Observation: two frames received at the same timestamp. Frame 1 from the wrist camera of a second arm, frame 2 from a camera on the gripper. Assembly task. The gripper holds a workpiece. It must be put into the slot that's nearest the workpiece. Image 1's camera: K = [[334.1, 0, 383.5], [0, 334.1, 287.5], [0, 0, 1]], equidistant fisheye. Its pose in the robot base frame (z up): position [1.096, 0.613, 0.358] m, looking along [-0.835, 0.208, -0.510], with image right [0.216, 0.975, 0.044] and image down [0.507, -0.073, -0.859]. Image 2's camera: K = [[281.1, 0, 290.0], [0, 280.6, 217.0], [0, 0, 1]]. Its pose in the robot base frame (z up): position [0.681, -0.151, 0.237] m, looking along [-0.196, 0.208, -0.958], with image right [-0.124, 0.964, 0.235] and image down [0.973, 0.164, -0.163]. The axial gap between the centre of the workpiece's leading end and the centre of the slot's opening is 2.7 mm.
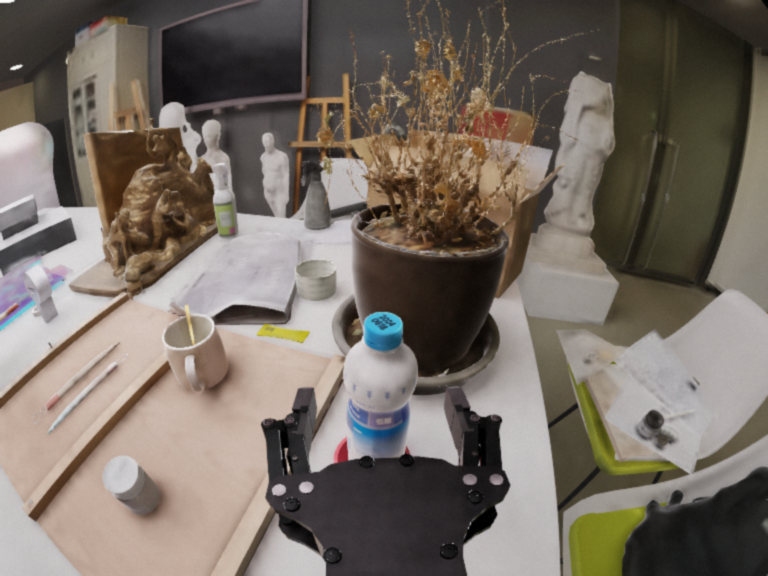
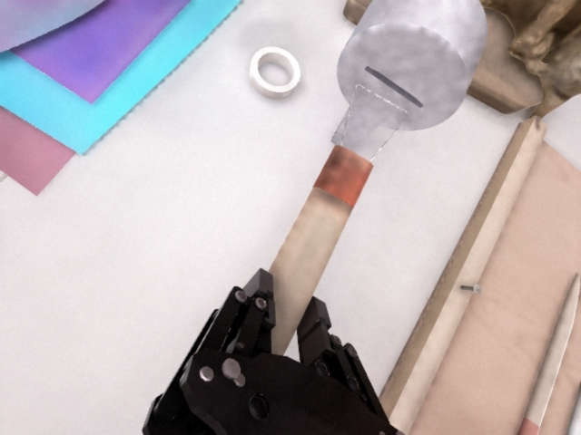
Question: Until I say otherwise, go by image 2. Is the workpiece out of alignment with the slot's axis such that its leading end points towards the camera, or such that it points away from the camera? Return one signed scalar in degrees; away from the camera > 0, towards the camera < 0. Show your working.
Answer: Leading end at [383, 98]
50 mm back along its center line: [353, 157]
If it were straight, that would be at [354, 157]
The difference has a component of 0.5 px away from the camera
At about 0.86 px/mm, that's 0.5 / 0.86 = 0.6 mm
Its rear end leans asin(0.6 / 50) = 1° that way, so its leading end points towards the camera
Final answer: -1
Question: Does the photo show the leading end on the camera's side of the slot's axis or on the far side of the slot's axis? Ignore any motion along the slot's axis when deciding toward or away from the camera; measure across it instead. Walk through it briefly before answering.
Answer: Image 2: leading end at [383, 98], slot at [395, 87]
Image 1: leading end at [31, 293], slot at [31, 289]
Let g be the gap along the axis, d the offset away from image 2's camera, and s the offset to the right in image 2
s ≈ -3.3 mm
In image 2 it looks 8.5 mm out along the axis: 0.71 g + 0.71 d + 0.01 s = 8.5
In image 1 it looks 9.2 mm across the axis (down is positive): 1.0 d + 0.06 s = 9.2
Solving: g = 2.6 mm, d = 9.4 mm
Final answer: Far side
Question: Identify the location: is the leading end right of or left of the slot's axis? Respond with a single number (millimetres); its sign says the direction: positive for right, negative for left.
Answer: -3.3
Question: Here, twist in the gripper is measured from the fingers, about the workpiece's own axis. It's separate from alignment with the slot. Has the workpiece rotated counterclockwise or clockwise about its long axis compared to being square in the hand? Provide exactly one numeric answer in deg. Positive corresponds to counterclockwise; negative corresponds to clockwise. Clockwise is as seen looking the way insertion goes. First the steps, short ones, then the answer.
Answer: Across its leading end, its midline runs from [357, 83] to [410, 113]
Square in the fingers, that would run from [362, 77] to [404, 117]
So it's rolled about 17° counterclockwise
Final answer: +17
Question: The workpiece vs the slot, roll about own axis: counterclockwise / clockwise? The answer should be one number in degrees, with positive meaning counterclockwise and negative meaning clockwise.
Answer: +6
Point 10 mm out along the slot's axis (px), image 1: [28, 291]
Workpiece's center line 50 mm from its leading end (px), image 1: [16, 305]
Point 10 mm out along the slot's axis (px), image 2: [389, 98]
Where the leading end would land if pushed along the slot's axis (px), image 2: [385, 95]
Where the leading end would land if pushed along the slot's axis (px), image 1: [32, 292]
